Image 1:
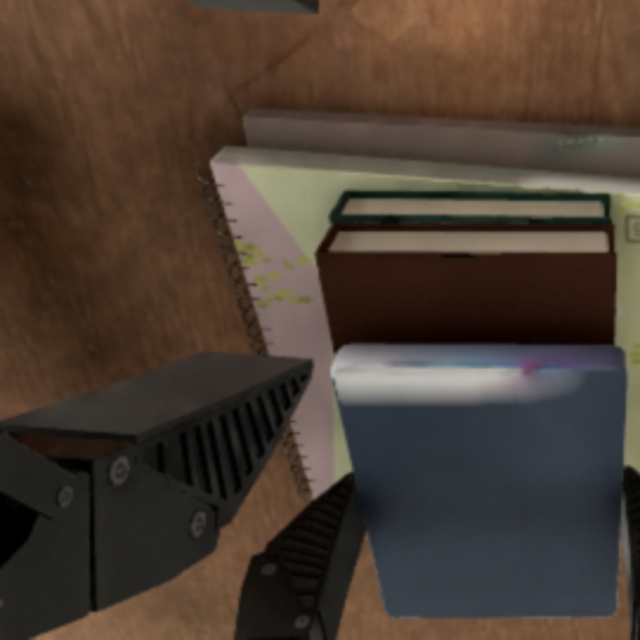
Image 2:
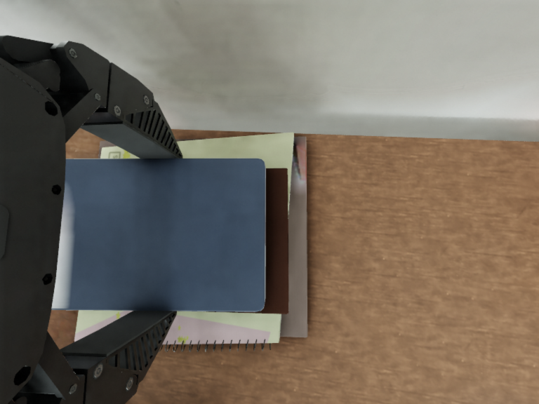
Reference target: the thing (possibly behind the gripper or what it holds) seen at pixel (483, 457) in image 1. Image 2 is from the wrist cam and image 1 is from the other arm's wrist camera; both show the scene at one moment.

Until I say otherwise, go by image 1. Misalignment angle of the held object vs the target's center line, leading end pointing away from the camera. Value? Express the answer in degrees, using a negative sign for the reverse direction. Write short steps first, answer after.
If it were straight, the held object would be seen about 45° from end-on
It's seen about 49° from end-on
Its rear end leans 49 - 45 = 4° further from the camera, so its leading end points nearer to the camera
=> -4
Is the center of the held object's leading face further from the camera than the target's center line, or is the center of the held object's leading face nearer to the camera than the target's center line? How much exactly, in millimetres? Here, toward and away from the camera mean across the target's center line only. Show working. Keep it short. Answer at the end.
Image 1: leading end at (494, 484), target at (483, 457)
Image 2: leading end at (164, 231), target at (162, 238)
Let g be the gap along the axis, d the offset away from image 1's camera, and s the offset to the right in image 1
s ≈ 6.2 mm
In image 1 it looks 10.2 mm out along the axis: 0.68 g + 0.73 d - 0.01 s = 10.2
In image 2 it looks -1.5 mm out along the axis: 0.47 g - 0.85 d - 0.22 s = -1.5
Solving: g = 9.4 mm, d = 5.3 mm
=> Further, 5.3 mm
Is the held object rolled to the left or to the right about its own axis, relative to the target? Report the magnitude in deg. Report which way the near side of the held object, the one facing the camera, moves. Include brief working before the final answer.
Across its leading end, its midline runs from (367, 484) to (621, 484)
Matched to the target, that would run from (367, 484) to (621, 484)
So it's rolled about 0°
=> 0°
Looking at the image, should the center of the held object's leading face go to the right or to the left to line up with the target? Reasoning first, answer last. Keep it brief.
Leading end at (494, 484), target at (483, 457)
Gap along the axis ≈ 9.3 mm
Pushed straight on, it lands at (496, 468)
Its miss has a component of 14.8 px to the right
Scale that way ≈ 2.39 px/mm
Offset = 14.8 / 2.39 = 6.2 mm
=> Left
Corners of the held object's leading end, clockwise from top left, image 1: (336, 341), (627, 343), (616, 594), (391, 594)
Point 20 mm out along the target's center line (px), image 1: (478, 492)
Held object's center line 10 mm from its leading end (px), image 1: (492, 503)
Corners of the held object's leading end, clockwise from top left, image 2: (69, 162), (266, 162), (265, 306), (58, 304)
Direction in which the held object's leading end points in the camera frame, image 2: [0.02, 0.09, 1.00]
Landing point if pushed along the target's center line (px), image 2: (170, 231)
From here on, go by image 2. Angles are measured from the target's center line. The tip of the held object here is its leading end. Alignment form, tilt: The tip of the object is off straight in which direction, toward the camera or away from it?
The tip is off straight by 4° away from the camera.
